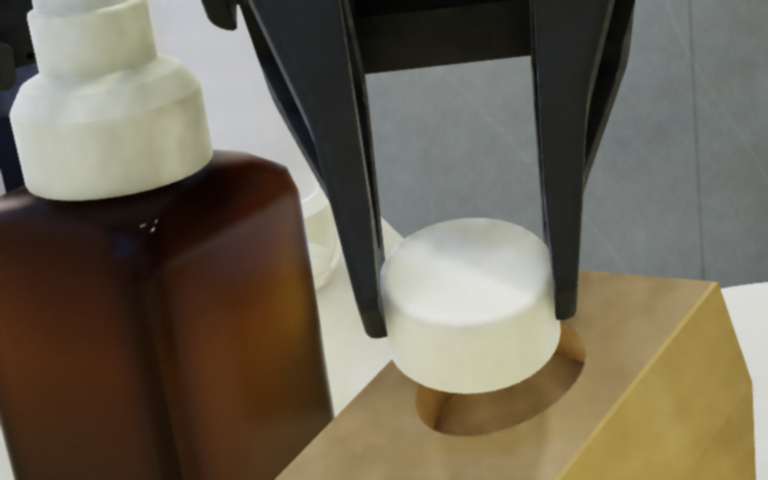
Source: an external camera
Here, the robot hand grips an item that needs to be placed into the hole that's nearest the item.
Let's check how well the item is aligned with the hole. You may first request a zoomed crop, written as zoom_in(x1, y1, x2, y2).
zoom_in(320, 90, 710, 480)
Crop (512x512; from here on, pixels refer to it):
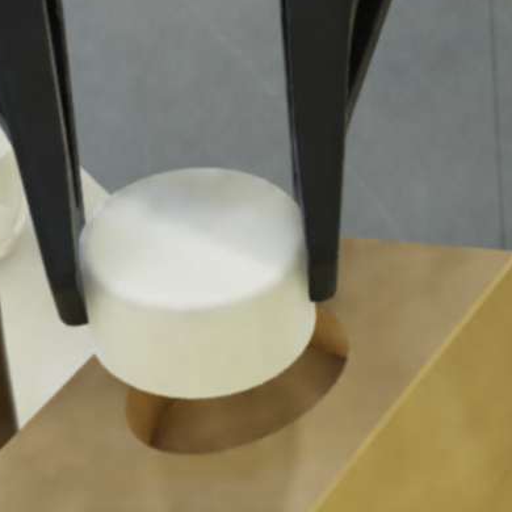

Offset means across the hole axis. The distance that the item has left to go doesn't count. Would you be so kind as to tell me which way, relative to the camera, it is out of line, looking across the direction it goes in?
Toward the camera

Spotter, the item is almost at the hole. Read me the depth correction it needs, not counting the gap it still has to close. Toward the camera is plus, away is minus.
-11.5 mm

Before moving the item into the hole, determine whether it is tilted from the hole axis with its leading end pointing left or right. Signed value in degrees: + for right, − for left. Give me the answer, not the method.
-13

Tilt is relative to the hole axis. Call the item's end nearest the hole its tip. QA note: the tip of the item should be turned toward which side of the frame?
Right

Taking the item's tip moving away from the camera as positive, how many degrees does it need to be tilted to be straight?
-12°

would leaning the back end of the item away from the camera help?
yes
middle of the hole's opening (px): (235, 374)
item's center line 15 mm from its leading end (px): (191, 232)
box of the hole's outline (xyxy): [125, 301, 348, 453]
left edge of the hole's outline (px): (126, 422)
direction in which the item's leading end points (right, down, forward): [0.12, 0.79, 0.60]
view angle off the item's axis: 49°
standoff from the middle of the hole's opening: 0.0175 m
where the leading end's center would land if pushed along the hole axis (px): (245, 419)
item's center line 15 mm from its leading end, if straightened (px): (160, 229)
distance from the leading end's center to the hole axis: 0.0115 m
